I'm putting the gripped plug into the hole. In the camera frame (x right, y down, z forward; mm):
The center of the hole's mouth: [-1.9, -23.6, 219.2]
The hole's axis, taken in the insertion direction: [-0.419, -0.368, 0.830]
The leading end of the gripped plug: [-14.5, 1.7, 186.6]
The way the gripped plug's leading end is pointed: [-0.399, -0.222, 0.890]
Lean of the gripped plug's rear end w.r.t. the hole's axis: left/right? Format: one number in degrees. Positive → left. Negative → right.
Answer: 1
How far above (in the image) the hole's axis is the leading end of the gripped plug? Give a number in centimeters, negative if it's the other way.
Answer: -0.99
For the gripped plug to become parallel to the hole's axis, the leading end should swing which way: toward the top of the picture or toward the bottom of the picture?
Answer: up
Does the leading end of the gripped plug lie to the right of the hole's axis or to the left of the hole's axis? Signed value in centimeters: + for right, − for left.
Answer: -2.82
